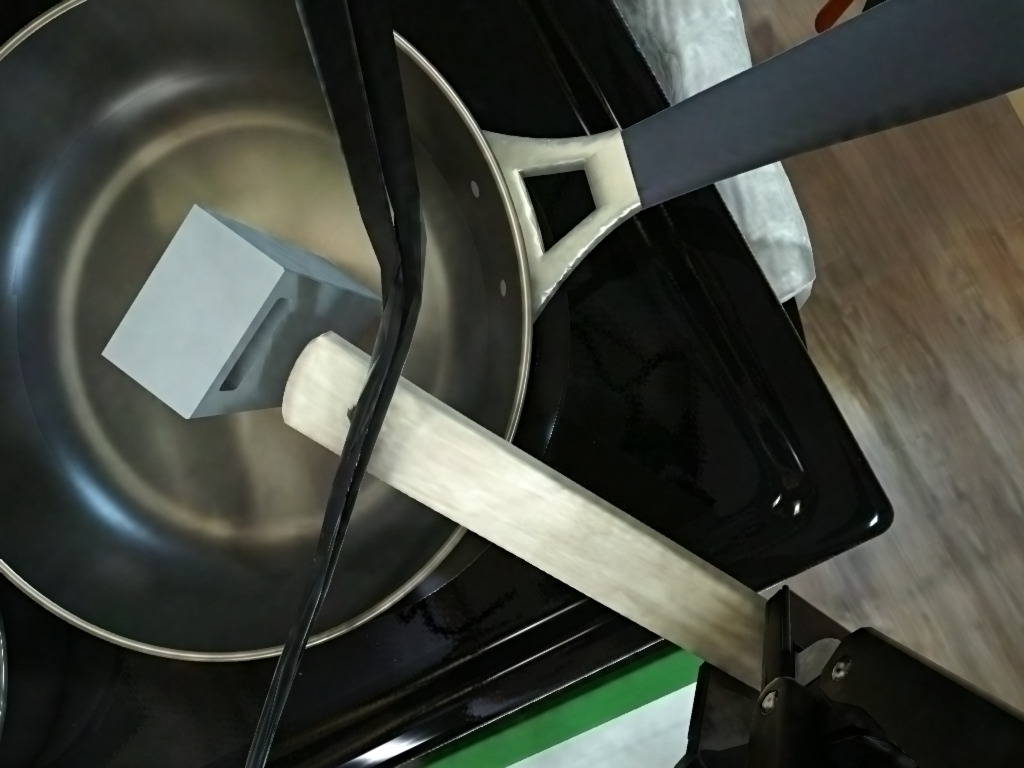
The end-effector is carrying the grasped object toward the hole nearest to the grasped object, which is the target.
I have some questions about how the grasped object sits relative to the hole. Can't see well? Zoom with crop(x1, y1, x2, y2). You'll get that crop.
crop(120, 180, 670, 730)
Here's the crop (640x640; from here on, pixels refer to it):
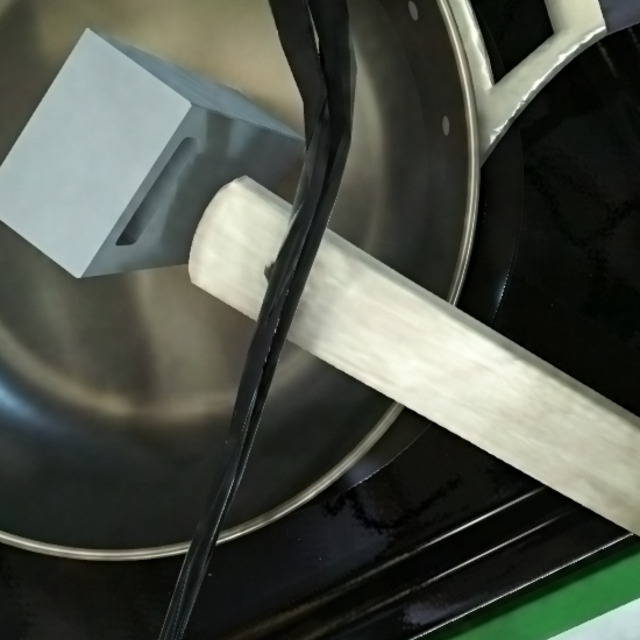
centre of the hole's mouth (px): [158, 192]
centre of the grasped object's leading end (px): [203, 220]
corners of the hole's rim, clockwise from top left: [184, 135], [202, 139], [134, 244], [113, 246]
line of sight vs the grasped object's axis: 73°
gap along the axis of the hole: 13.6 mm
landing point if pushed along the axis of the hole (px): [153, 184]
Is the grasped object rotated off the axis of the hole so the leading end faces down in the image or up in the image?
down
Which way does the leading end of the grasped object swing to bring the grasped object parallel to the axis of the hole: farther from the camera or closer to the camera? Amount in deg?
farther, 5°
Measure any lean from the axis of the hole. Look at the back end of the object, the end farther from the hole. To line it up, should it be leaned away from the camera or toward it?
Toward it
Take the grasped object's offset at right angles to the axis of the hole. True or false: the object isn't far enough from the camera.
True
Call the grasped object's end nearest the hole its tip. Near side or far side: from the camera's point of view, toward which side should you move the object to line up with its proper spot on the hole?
Far side
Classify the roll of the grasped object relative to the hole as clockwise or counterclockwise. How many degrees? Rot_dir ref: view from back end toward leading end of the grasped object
counterclockwise, 17°
